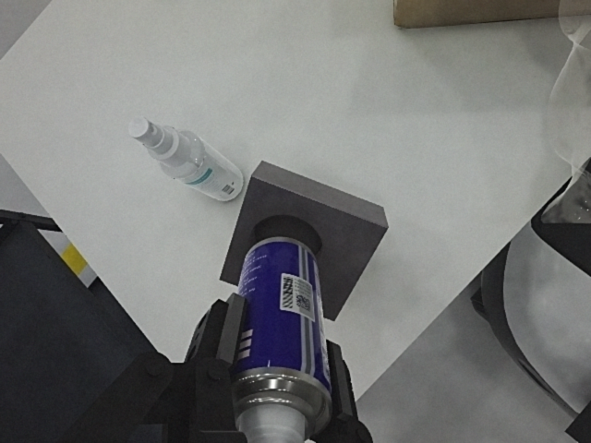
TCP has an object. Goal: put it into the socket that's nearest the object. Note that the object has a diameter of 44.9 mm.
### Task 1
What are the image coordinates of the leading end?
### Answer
[280, 267]
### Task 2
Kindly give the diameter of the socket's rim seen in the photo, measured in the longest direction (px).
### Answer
76
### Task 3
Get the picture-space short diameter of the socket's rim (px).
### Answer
63
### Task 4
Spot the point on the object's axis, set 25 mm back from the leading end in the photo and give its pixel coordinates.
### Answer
[279, 295]
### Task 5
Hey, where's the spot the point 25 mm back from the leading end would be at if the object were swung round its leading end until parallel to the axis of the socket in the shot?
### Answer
[273, 294]
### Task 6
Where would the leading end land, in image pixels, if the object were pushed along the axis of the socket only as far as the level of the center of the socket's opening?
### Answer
[285, 251]
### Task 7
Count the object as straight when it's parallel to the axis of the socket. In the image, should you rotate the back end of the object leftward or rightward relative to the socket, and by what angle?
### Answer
Leftward, 8°
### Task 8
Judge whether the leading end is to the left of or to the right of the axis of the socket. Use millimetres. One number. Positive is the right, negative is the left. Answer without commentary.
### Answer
0.6
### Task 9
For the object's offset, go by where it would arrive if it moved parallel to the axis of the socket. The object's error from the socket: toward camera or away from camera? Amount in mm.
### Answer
Away from camera, 2.1 mm.
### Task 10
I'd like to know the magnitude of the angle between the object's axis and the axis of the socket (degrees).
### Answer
8
